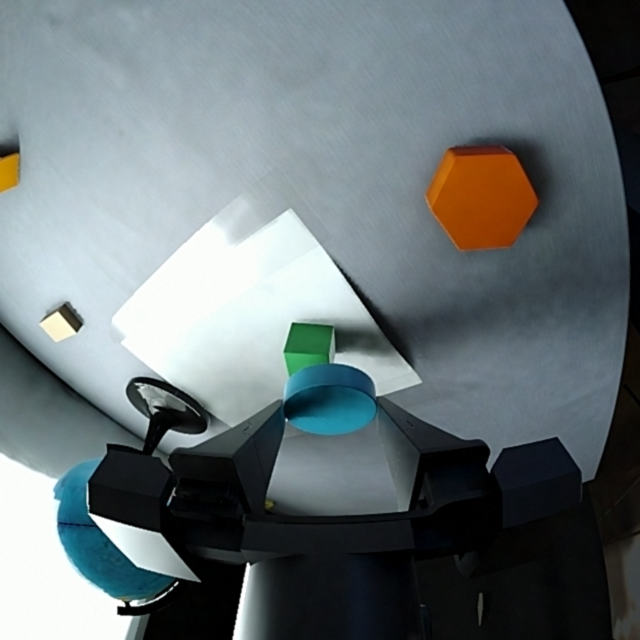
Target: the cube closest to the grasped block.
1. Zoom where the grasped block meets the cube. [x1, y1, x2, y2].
[280, 290, 450, 460]
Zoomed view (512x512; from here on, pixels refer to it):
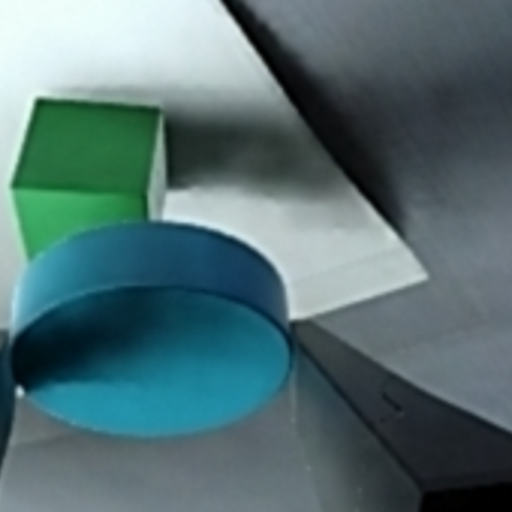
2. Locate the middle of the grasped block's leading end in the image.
(150,306)
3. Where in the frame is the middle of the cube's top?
(83,237)
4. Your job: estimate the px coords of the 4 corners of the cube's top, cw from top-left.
(6,187), (148,196), (155,282), (26,273)
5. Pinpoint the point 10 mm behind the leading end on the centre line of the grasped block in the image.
(150,350)
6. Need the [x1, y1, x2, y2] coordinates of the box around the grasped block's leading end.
[14, 217, 286, 377]
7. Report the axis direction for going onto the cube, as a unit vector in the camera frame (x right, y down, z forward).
[0.14, -0.67, 0.73]
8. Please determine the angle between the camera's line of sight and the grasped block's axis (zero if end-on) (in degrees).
54
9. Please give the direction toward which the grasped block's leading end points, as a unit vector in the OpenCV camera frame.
[0.02, -0.66, 0.75]
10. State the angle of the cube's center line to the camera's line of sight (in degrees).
52
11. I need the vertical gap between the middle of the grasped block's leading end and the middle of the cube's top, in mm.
13.4
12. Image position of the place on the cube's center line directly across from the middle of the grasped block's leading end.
(72,292)
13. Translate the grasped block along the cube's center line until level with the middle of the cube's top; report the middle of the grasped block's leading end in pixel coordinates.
(158,251)
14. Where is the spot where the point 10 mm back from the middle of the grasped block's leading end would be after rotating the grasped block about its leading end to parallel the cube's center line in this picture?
(144,350)
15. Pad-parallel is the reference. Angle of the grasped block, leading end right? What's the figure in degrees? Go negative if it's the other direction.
0
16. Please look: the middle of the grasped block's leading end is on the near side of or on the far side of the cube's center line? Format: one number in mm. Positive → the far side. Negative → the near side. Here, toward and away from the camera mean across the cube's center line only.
0.2
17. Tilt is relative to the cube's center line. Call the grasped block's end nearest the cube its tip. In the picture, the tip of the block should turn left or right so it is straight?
right
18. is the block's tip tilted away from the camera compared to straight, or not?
yes
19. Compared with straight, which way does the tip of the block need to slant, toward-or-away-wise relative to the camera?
Toward the camera
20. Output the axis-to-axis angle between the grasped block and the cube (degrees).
7
